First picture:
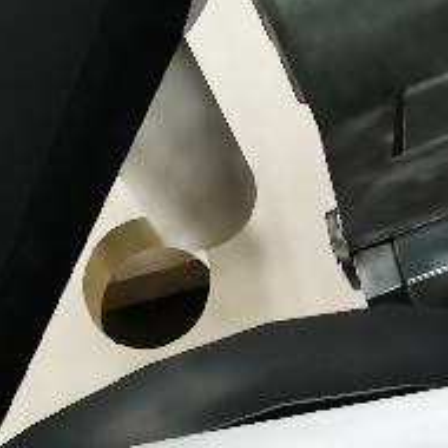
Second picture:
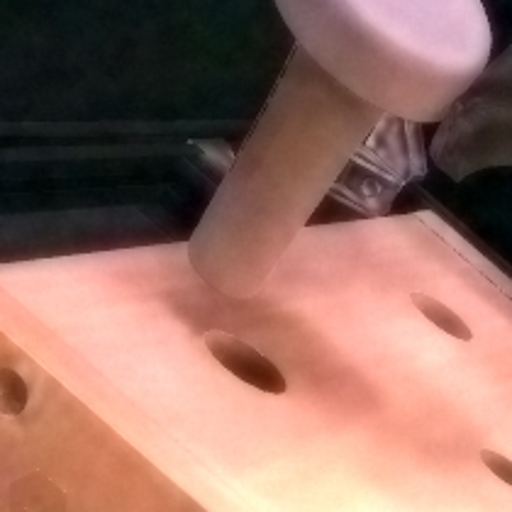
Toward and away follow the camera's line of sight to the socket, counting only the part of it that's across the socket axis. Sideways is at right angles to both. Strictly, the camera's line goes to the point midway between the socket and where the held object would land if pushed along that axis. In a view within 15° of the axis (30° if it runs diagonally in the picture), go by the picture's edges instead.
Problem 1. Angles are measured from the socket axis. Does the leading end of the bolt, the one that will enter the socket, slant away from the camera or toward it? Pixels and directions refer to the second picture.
away
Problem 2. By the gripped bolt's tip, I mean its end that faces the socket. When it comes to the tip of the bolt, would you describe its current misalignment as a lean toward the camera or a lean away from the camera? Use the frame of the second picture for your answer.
Away
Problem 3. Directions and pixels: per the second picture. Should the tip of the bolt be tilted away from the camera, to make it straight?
No
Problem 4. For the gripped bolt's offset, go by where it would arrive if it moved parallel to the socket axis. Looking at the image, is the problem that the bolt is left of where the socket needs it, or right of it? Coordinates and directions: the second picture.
It's left of it.
